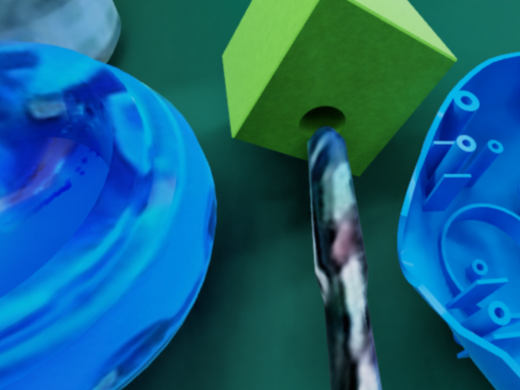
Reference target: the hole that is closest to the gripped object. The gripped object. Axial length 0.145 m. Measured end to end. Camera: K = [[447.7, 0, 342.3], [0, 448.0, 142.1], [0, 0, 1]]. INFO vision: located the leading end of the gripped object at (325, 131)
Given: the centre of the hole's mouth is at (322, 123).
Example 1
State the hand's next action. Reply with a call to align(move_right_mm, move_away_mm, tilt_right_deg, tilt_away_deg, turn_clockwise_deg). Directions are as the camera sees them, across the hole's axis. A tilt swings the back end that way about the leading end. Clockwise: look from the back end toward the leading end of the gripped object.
align(0.0, -1.9, 9, 0, 0)
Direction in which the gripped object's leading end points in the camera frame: [-0.11, -0.69, 0.71]
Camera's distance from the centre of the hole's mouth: 14.6 cm
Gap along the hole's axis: 1.9 mm
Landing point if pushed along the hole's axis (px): (323, 127)
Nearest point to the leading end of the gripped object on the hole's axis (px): (323, 127)
